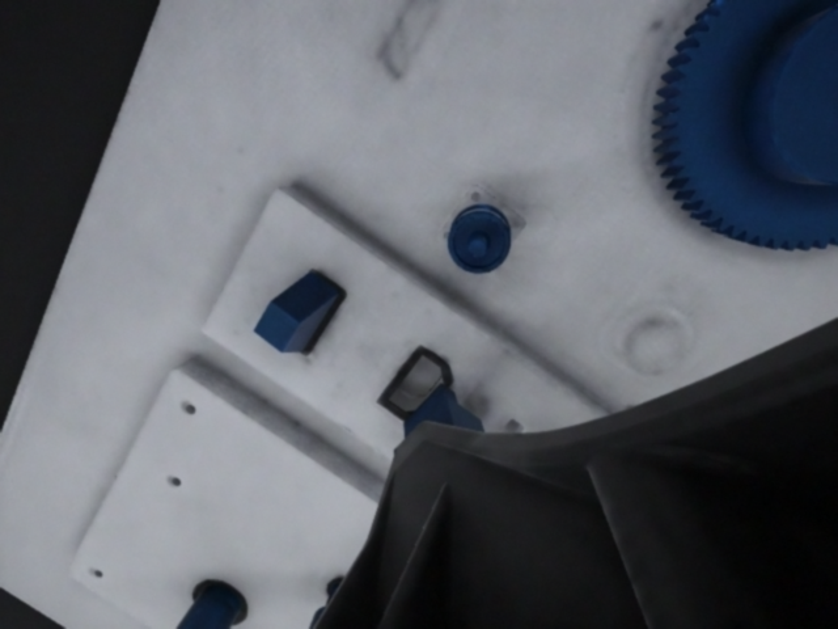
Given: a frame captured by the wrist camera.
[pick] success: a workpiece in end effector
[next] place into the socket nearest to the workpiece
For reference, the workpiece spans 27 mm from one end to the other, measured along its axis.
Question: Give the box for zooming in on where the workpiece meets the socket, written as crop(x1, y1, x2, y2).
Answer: crop(350, 310, 530, 490)
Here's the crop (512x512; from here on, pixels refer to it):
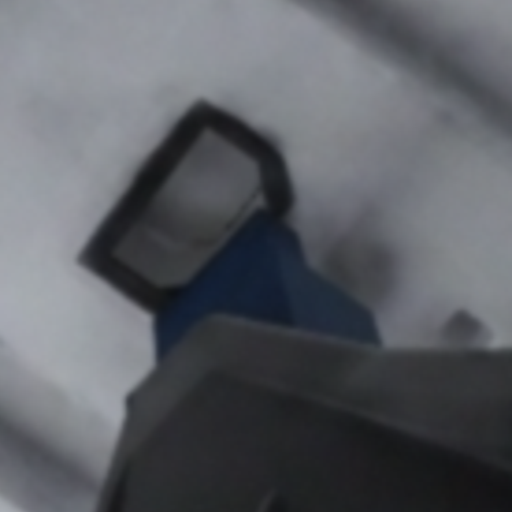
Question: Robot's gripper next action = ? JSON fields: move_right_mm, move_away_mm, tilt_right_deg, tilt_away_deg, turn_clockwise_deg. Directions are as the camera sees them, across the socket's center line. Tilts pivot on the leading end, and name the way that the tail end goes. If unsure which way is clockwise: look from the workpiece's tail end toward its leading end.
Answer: {"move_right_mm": -5.5, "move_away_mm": -4.7, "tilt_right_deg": -13, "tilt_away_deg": -1, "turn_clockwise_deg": 0}
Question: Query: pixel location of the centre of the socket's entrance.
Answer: (195, 220)
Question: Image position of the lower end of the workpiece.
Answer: (235, 284)
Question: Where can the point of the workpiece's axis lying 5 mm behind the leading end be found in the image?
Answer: (240, 314)
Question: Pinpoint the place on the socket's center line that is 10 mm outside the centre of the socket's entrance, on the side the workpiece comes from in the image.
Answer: (179, 269)
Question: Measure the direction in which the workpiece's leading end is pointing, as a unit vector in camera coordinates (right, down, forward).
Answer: [-0.07, -0.36, 0.93]
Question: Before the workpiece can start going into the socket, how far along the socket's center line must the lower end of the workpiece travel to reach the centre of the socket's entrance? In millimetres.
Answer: 1.6 mm
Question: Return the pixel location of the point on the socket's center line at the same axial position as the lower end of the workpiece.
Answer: (193, 227)
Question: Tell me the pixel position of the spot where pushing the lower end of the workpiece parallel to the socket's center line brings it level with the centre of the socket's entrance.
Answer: (237, 276)
